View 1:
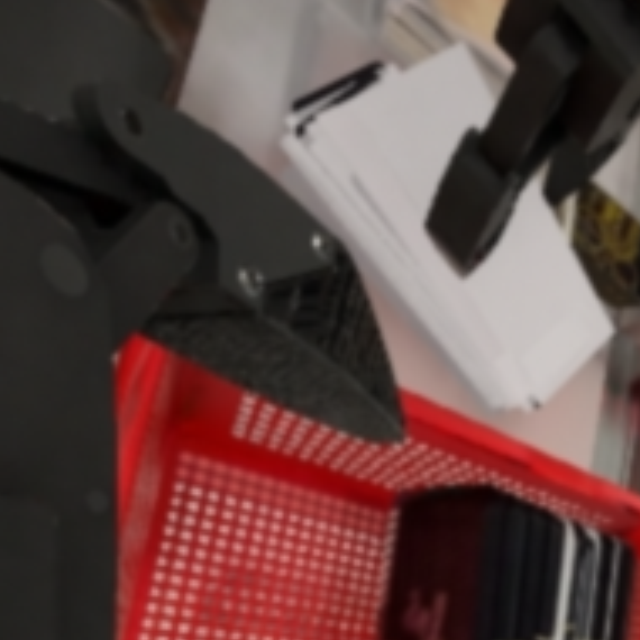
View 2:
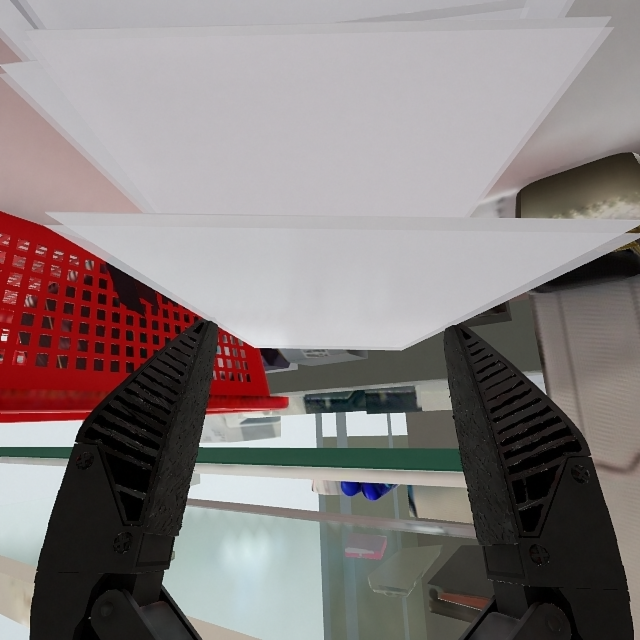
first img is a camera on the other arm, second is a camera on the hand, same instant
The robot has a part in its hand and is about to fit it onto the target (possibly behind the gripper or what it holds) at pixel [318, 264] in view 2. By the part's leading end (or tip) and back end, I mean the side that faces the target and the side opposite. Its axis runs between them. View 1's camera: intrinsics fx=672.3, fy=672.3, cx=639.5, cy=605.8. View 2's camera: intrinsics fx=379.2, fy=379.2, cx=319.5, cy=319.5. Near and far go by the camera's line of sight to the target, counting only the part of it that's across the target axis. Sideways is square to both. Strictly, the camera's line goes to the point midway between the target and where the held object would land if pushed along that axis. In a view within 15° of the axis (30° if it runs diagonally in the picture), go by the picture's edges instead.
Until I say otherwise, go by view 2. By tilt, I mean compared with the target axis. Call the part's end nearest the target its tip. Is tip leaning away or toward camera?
toward
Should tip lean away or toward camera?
away
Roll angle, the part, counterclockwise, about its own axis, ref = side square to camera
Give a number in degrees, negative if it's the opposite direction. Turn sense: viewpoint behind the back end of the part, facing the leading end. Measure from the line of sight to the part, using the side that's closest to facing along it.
-1
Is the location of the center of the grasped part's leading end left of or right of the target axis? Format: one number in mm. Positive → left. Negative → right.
-3.6
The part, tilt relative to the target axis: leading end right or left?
right
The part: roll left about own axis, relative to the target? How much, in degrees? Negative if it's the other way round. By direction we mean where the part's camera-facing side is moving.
1
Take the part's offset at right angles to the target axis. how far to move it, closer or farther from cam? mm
closer, 5.8 mm
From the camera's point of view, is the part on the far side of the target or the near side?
The far side
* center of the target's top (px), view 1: [475, 243]
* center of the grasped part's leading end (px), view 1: [503, 236]
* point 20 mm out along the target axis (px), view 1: [494, 230]
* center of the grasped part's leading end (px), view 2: [331, 320]
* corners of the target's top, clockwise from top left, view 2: [18, 39], [618, 24], [391, 319], [243, 325]
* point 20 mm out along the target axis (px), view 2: [321, 316]
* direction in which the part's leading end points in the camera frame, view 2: [0.02, -0.98, 0.17]
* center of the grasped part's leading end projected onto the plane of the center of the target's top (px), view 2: [328, 269]
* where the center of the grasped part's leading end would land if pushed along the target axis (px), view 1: [484, 250]
